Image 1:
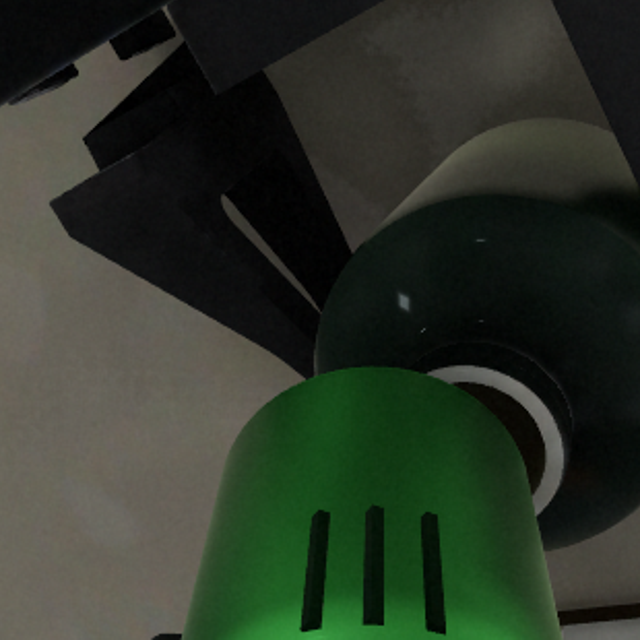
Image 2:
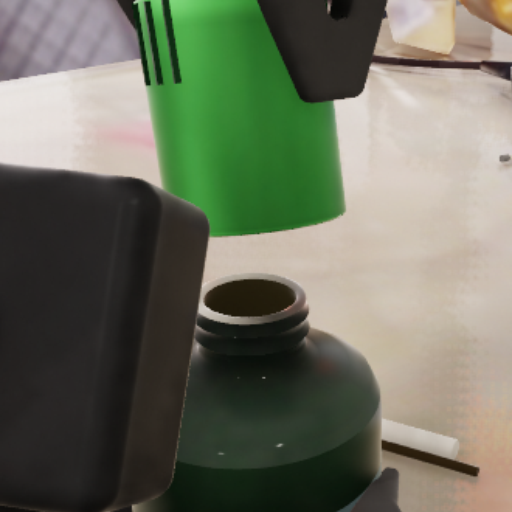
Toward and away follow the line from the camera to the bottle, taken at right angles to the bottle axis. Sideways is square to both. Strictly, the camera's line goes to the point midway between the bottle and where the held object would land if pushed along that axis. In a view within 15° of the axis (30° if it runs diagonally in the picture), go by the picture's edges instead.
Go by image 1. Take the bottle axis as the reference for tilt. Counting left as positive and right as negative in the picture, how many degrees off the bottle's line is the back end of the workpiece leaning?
-15°

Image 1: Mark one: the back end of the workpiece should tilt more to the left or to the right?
left

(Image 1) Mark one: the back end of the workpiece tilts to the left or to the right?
right

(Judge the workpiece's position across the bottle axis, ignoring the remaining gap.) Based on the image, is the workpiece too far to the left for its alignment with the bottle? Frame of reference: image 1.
Yes
